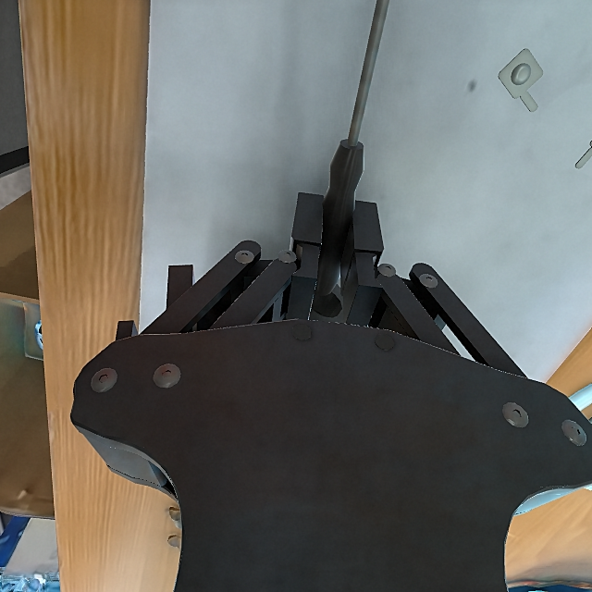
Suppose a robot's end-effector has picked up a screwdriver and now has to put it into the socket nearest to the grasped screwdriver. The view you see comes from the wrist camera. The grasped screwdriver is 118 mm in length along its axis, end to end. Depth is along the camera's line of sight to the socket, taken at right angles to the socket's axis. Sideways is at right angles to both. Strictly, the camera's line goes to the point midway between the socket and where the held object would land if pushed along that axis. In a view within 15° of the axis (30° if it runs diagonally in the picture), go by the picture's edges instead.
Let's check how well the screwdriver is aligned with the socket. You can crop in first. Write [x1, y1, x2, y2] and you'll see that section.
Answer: [260, 200, 420, 360]
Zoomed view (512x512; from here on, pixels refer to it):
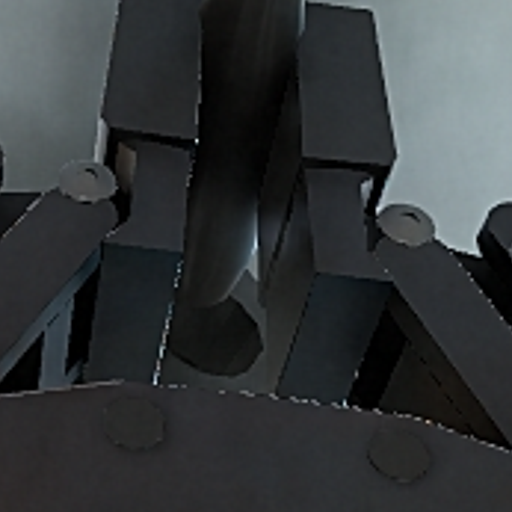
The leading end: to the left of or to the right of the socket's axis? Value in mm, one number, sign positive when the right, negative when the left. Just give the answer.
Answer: -4
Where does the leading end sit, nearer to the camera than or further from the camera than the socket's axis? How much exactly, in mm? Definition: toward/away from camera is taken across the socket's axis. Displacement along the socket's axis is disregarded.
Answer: Further, 3 mm
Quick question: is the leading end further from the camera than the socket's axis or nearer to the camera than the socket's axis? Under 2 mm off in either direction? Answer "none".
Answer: Further
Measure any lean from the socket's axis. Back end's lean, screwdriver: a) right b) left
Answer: b
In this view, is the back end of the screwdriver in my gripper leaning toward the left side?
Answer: Yes
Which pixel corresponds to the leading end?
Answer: (192, 286)
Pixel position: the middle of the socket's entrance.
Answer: (207, 327)
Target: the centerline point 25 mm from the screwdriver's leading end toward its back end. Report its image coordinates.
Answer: (235, 90)
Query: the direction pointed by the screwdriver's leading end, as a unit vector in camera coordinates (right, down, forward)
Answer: [-0.11, 0.70, 0.71]
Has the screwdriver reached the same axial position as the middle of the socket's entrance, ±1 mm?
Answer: Yes
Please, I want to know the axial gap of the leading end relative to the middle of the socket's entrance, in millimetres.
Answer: 1 mm
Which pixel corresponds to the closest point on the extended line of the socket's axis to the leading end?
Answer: (210, 323)
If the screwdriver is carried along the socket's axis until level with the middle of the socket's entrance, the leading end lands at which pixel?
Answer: (189, 291)
